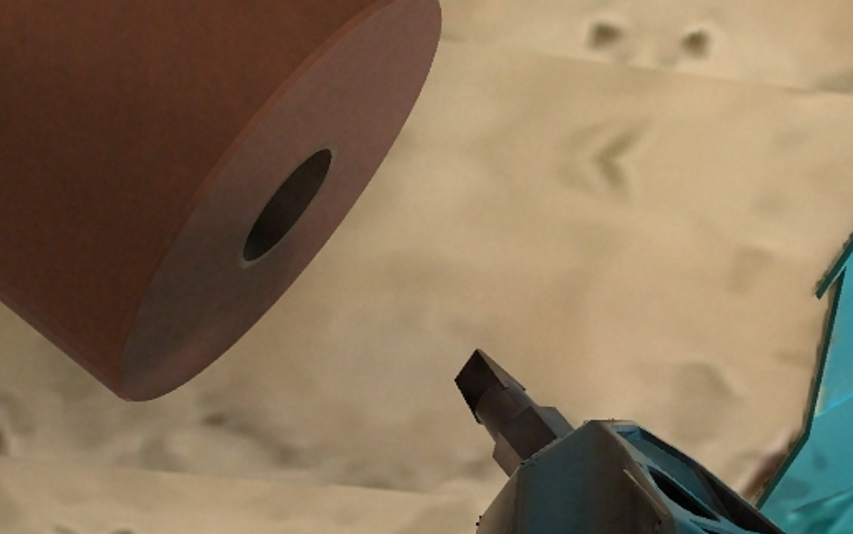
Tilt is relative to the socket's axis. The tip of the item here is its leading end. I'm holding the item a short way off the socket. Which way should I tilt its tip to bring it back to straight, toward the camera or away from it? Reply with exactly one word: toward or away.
toward
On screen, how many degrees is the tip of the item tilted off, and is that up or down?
10.2°, up
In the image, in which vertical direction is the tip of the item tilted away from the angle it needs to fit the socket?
Up
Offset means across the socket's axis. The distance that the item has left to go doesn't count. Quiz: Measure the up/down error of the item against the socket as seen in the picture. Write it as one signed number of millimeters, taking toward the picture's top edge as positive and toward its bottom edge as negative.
-2 mm
